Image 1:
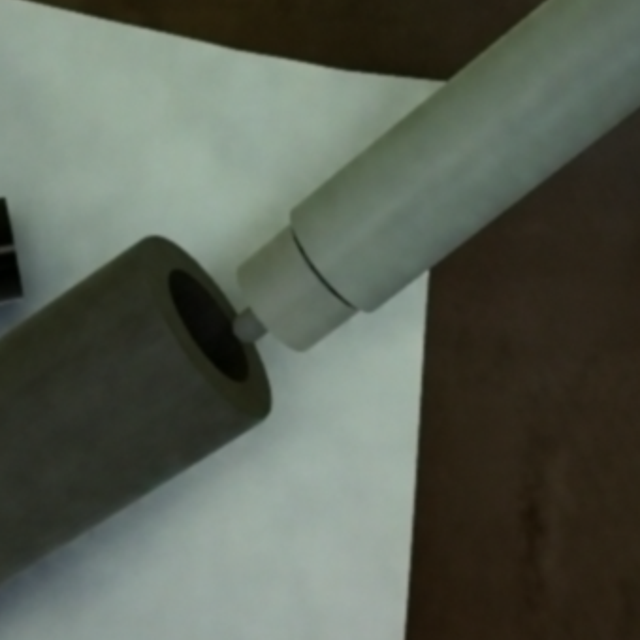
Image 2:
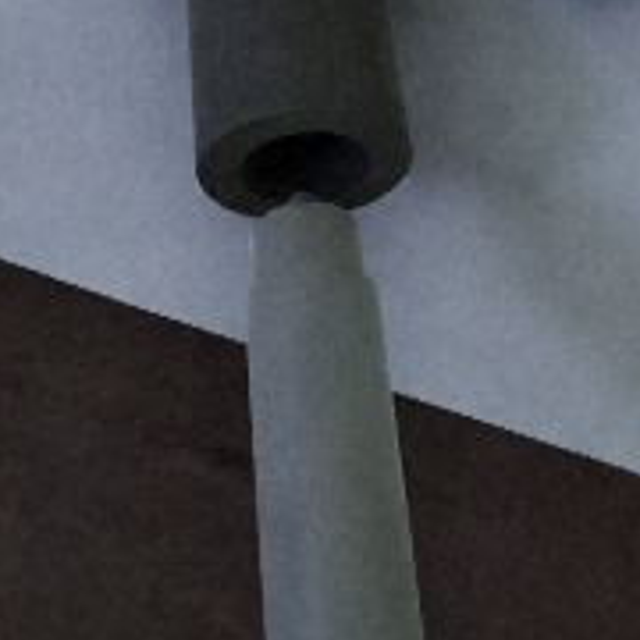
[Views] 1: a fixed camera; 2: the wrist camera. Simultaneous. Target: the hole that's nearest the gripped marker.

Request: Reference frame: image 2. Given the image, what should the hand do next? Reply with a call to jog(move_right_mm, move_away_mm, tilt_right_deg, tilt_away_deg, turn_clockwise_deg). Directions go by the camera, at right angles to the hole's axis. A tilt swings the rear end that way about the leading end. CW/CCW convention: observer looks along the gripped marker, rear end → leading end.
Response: jog(0.8, -3.7, 0, 8, 0)
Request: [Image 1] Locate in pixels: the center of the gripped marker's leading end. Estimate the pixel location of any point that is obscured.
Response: (237, 336)
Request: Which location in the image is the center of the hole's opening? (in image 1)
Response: (209, 325)
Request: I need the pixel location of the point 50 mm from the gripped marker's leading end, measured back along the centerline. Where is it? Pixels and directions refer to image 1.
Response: (559, 82)
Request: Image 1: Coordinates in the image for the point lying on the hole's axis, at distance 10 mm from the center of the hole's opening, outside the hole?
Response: (274, 282)
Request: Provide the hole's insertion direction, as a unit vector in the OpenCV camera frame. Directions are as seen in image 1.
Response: [-0.81, 0.55, 0.21]
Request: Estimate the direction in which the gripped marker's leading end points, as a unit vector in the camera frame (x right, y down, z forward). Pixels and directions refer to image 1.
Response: [-0.74, 0.60, 0.31]
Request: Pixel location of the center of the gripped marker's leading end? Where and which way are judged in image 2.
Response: (301, 194)
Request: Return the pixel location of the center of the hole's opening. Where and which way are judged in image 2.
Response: (305, 168)
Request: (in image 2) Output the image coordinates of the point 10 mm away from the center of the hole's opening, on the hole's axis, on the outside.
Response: (313, 239)
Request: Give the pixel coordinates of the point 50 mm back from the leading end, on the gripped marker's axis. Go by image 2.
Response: (337, 581)
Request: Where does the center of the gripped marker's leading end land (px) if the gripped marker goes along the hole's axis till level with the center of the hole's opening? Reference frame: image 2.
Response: (300, 183)
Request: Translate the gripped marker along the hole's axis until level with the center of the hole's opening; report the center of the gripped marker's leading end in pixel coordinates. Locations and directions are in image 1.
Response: (227, 342)
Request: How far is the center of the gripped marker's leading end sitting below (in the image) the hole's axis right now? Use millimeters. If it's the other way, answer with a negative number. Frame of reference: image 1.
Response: +3.1
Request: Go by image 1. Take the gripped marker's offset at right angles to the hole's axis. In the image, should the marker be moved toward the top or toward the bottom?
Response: Top
